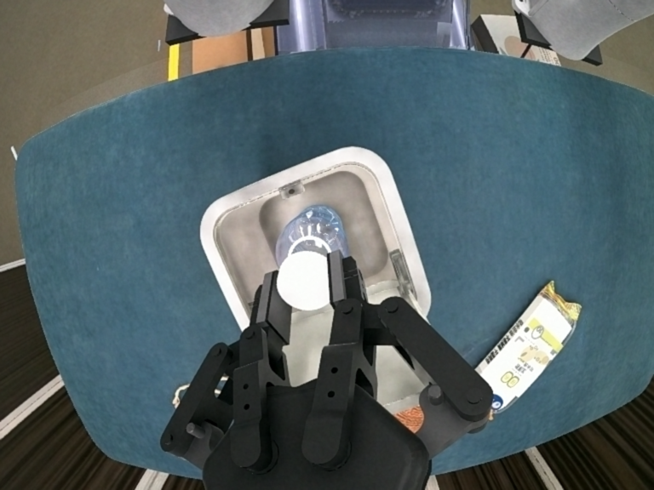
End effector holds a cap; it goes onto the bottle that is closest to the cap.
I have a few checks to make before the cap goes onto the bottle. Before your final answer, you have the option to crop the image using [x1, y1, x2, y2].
[240, 210, 370, 340]
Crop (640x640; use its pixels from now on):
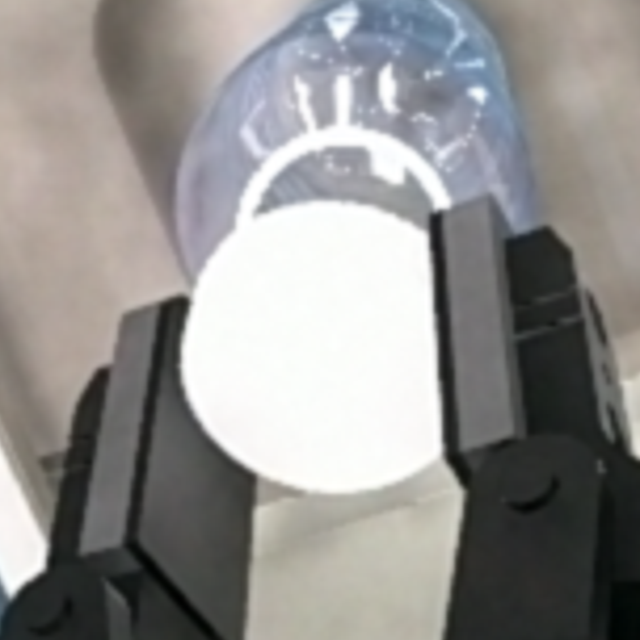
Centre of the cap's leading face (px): (335, 325)
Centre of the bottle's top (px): (345, 237)
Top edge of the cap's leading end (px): (328, 199)
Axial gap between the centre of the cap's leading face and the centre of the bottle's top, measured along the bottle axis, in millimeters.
Can't tell exactly when looking along the axis: about 30 to 52 mm. A side view would help.
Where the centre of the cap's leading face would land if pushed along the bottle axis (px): (359, 242)
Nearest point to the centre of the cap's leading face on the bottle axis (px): (318, 319)
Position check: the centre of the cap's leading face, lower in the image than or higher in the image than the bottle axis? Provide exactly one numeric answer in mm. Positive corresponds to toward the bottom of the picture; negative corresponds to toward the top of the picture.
1
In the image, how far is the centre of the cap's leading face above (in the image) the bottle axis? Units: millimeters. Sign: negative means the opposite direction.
-1
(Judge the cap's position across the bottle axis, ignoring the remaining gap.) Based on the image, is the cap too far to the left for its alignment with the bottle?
No
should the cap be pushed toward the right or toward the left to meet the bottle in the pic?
toward the left
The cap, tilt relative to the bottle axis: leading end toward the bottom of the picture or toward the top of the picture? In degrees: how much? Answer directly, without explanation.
16 deg up
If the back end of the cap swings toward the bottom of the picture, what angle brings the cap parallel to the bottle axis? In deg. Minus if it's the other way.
-16
